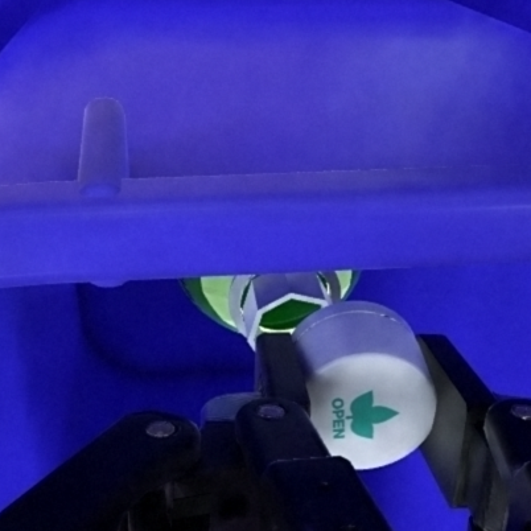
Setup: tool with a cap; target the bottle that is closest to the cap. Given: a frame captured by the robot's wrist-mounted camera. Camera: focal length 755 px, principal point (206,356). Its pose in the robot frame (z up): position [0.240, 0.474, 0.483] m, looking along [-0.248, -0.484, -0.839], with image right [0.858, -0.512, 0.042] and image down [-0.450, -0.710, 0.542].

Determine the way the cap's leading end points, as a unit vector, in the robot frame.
[0.06, -0.01, -1.00]
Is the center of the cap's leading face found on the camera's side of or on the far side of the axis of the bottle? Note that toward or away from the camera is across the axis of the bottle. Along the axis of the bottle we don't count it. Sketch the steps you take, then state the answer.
Leading end at (349,358), bottle at (294,334)
Gap along the axis ≈ 28.8 mm
Pushed straight on, it lands at (326,296)
Its miss has a component of 26.1 px towards the camera
Scale that way ≈ 3.3 px/mm
Offset = 26.1 / 3.3 = 7.9 mm
Answer: camera's side
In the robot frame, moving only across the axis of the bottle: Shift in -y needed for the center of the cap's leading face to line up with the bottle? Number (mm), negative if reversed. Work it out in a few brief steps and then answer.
Move right ≈ -10.8 mm, along [0.98, -0.20, 0.00]
Move away from the camera ≈ 7.9 mm, along [-0.20, -0.98, 0.00]
y: -10.8 × -0.2 + 7.9 × -0.98 = -5.6 mm
Answer: 5.6
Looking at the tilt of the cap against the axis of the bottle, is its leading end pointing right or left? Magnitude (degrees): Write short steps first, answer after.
Leading end at (349,358)
20 mm back along its center line: (363,413)
If it were straight, that would be at (369,412)
The difference has a component of 6.0 px left
At about 5.05 px/mm, that's 6.0 / 5.05 = 1.2 mm
Its back end leans asin(1.2 / 20) = 3° that way, so its leading end points right
Answer: right, 3°
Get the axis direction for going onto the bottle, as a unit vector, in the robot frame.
[0.00, 0.00, -1.00]
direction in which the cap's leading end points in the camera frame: [0.02, -0.56, 0.83]
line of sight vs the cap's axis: 35°
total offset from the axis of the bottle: 13.4 mm
